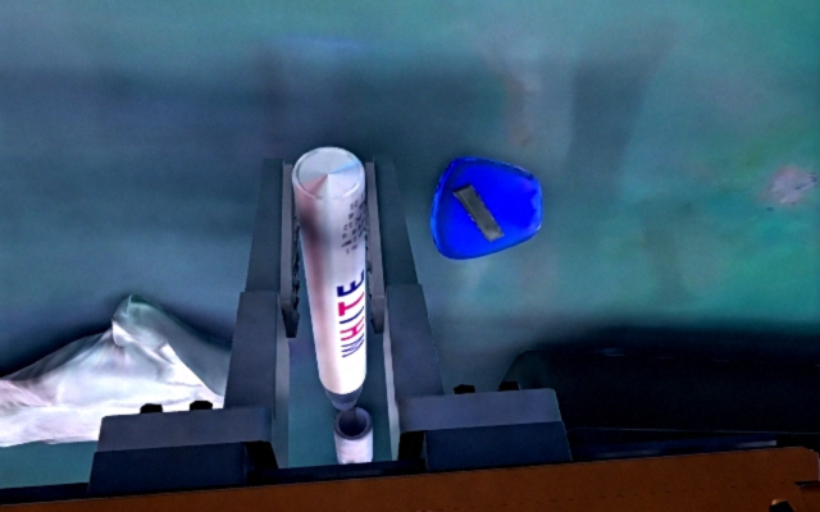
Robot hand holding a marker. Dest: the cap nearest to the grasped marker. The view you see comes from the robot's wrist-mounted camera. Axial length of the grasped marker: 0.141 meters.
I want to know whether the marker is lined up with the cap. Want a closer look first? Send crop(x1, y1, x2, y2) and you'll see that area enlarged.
crop(290, 340, 420, 470)
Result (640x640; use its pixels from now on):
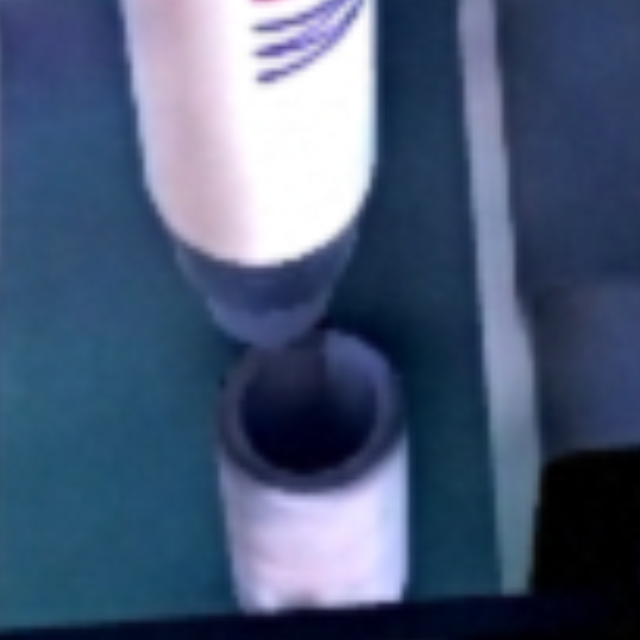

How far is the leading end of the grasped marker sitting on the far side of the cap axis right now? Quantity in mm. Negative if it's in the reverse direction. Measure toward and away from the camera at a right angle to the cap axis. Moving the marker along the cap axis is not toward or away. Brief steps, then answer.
Leading end at (272, 341), cap at (309, 409)
Gap along the axis ≈ 6.8 mm
Pushed straight in, it lands at (276, 385)
Its miss has a component of 27.6 px away from the camera
Scale that way ≈ 11.18 px/mm
Offset = 27.6 / 11.18 = 2.5 mm
Answer: 2.5

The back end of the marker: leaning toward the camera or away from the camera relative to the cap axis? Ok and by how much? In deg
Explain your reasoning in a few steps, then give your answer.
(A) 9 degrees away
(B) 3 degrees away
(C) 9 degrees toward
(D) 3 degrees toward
If it were straight, the marker would be seen about 31° from end-on
It's seen about 22° from end-on
Its back end leans 31 - 22 = 9° toward the camera, so its leading end points away from the camera
Answer: C
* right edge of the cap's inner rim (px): (379, 402)
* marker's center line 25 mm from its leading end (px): (263, 212)
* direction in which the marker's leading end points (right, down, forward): [-0.05, 0.56, 0.83]
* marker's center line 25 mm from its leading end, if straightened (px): (258, 164)
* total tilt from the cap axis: 9 degrees
